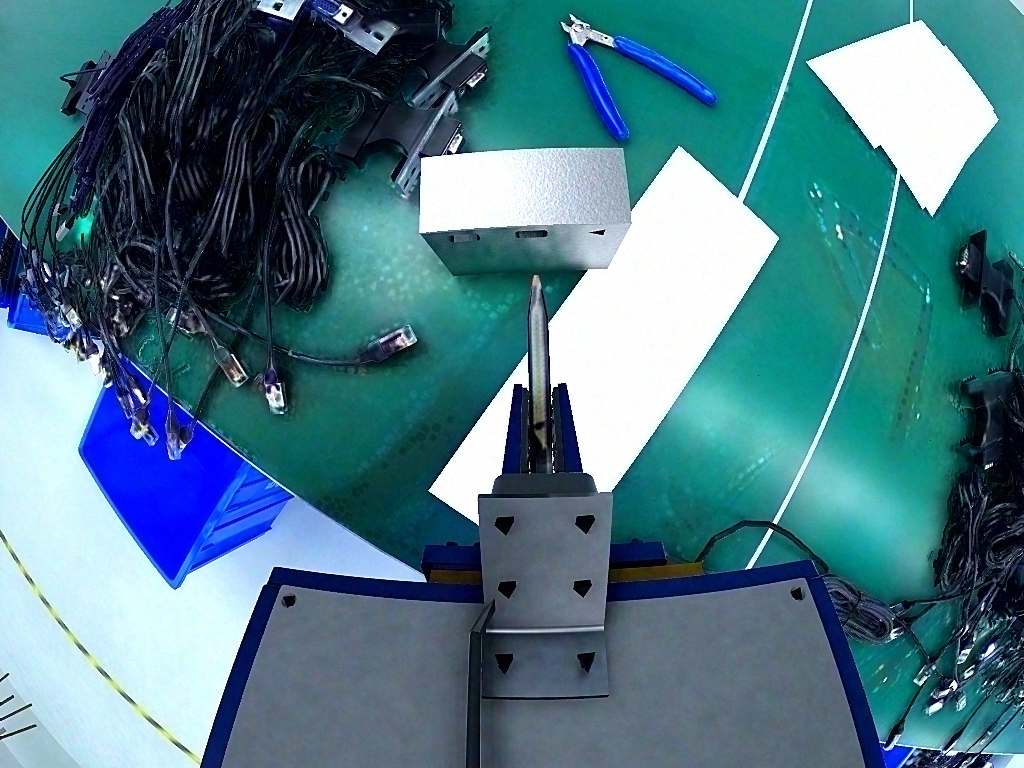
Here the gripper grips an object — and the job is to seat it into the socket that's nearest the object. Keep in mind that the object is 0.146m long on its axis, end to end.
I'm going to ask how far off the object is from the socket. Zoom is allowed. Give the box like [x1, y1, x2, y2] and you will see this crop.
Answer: [440, 170, 620, 350]
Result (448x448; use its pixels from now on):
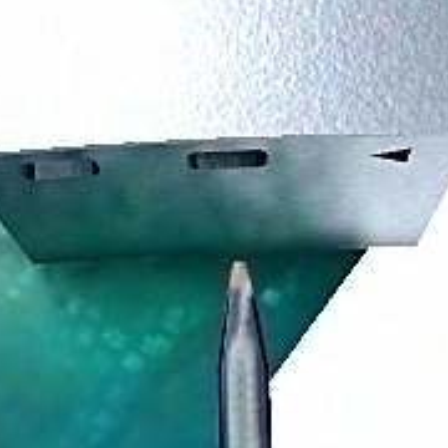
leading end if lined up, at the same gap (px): [232, 268]
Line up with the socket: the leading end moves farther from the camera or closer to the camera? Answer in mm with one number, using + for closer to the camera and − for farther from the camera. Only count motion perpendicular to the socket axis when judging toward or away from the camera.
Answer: -4.2
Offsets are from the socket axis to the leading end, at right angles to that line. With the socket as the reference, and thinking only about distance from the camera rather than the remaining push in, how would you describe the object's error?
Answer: Closer to the camera than the target
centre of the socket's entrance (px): [227, 159]
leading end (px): [239, 262]
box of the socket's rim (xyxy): [185, 149, 268, 170]
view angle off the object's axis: 76 deg
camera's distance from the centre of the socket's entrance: 22.6 cm
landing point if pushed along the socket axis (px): [234, 152]
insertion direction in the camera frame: [-0.03, -1.00, 0.01]
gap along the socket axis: 21.9 mm
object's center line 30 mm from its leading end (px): [244, 421]
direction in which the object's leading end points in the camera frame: [-0.03, -1.00, 0.02]
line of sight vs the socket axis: 71 deg
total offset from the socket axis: 4.4 mm
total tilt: 0 deg
